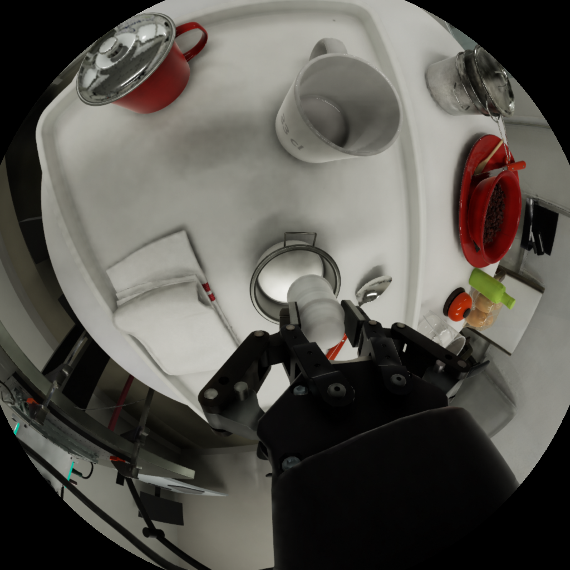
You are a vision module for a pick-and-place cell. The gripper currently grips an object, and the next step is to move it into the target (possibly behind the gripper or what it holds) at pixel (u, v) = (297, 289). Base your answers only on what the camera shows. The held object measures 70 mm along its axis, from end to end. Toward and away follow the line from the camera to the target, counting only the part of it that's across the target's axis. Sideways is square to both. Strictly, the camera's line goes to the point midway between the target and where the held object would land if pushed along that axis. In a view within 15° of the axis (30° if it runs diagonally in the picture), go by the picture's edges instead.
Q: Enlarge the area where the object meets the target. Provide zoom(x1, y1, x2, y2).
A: zoom(190, 190, 380, 380)
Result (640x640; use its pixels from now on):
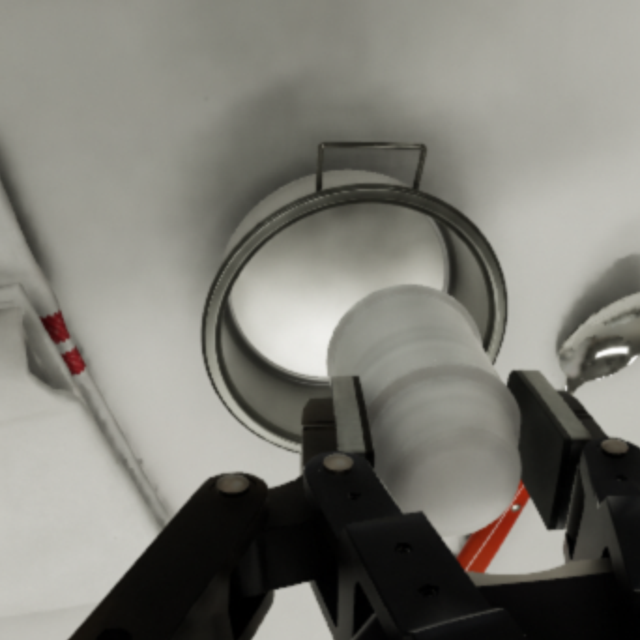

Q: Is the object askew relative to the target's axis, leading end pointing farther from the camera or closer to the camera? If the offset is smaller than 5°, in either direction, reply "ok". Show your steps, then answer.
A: If it were straight, the object would be seen about 36° from end-on
It's seen about 25° from end-on
Its tail end leans 36 - 25 = 11° closer to the camera, so its leading end points farther from the camera
=> Farther

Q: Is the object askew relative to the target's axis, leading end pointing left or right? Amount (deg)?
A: 1° right
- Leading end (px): [404, 359]
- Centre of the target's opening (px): [361, 336]
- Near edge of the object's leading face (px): [376, 290]
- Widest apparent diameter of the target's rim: 279 px
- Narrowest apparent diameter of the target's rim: 237 px
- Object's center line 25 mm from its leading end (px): [420, 396]
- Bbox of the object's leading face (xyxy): [326, 283, 480, 428]
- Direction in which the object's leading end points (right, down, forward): [-0.06, -0.34, 0.94]
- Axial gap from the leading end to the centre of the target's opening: 20.3 mm
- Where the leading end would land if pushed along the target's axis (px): [388, 325]
